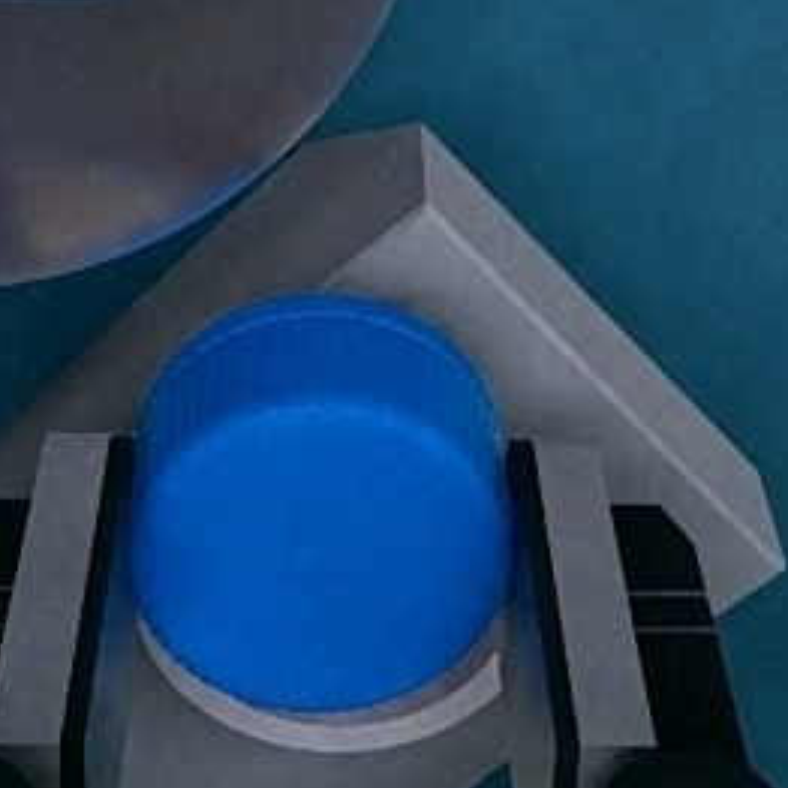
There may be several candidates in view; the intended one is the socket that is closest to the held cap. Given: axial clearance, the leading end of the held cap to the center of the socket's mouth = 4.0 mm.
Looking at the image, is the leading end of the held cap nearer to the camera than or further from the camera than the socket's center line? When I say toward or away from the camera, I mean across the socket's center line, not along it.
Nearer
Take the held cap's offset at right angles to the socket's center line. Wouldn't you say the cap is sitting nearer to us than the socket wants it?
Yes
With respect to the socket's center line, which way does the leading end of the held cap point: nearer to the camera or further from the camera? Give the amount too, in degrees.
0°
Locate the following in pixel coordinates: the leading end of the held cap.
(318, 451)
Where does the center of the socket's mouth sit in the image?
(341, 586)
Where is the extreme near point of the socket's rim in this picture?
(343, 435)
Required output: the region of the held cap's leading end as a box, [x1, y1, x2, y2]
[135, 291, 500, 600]
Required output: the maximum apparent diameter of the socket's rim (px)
354
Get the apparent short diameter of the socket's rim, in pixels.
289
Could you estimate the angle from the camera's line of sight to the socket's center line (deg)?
36
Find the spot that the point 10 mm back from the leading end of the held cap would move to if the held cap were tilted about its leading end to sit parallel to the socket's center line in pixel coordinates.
(317, 519)
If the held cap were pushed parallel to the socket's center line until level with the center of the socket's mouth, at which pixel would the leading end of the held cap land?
(319, 425)
